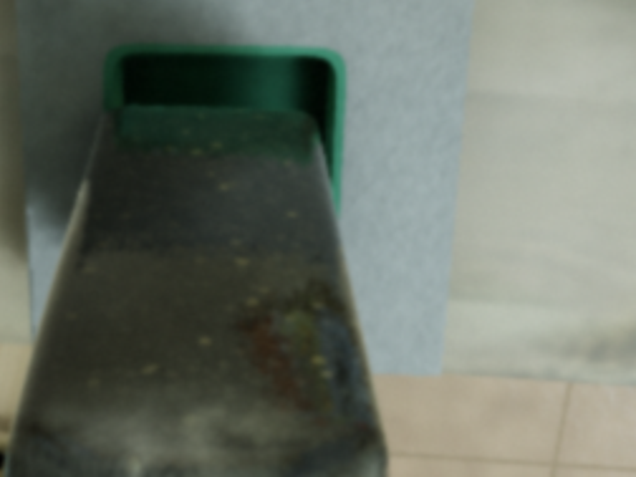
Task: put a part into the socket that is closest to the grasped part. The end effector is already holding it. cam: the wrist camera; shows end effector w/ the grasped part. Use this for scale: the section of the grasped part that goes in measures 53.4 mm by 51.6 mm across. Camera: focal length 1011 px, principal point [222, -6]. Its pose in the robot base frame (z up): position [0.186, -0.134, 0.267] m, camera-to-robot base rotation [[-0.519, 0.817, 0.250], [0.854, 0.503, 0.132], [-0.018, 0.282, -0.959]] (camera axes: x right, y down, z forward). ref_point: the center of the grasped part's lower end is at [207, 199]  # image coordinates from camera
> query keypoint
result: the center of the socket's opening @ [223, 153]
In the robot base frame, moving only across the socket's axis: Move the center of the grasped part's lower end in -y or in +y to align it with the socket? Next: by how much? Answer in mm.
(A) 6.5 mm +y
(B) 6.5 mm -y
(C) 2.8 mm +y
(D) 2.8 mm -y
D

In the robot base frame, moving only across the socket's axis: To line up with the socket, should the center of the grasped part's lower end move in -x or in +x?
-x

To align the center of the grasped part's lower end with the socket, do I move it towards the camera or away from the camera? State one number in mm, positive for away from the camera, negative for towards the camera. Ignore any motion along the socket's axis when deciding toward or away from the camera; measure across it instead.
-12.2

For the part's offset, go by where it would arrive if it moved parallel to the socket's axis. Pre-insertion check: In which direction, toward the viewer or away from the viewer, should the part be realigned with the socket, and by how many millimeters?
Toward the viewer, 12.2 mm

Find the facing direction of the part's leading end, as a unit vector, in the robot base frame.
[0.01, -0.01, -1.00]

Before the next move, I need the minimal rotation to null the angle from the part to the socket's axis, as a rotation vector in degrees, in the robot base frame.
[1, 0, 0]

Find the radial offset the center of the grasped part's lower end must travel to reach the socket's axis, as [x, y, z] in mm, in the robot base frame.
[-12.3, -2.8, 0.0]

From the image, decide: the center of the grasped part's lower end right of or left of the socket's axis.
Left

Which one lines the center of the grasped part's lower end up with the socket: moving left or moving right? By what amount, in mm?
3.4 mm right
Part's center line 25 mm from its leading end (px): [205, 252]
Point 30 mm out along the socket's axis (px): [220, 213]
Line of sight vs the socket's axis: 25°
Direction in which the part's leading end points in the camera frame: [0.00, -0.28, 0.96]
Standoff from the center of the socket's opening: 0.8 mm
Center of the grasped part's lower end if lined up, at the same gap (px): [223, 155]
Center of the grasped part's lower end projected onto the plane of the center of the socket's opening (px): [207, 197]
